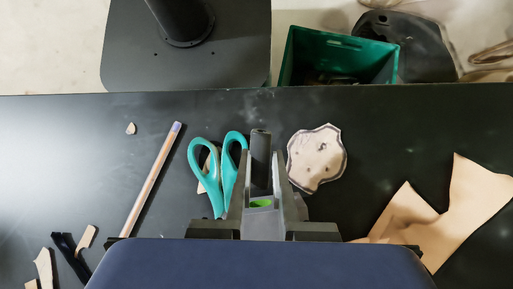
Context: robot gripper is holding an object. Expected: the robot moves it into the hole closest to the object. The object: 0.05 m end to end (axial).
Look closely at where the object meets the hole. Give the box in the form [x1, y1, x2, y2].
[190, 120, 330, 260]
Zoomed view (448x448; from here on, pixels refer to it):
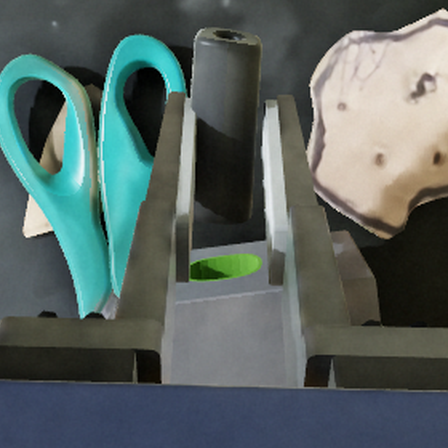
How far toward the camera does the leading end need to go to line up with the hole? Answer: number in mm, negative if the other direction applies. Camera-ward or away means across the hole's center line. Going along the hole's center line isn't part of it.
-5.7
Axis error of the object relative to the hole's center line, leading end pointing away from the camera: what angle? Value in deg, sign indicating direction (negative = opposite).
14
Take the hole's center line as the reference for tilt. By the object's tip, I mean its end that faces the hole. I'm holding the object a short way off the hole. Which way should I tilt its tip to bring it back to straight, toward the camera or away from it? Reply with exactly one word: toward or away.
toward
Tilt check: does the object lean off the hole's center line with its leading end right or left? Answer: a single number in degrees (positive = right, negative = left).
-11
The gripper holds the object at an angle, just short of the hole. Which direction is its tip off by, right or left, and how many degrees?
Left, 11 degrees
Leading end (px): [217, 210]
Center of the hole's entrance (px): [222, 267]
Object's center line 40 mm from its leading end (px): [228, 69]
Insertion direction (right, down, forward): [0.13, 0.99, 0.10]
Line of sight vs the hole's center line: 71°
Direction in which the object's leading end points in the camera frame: [-0.07, 0.94, 0.33]
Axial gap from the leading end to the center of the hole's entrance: 17.8 mm
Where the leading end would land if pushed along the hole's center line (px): [225, 273]
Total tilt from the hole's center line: 18°
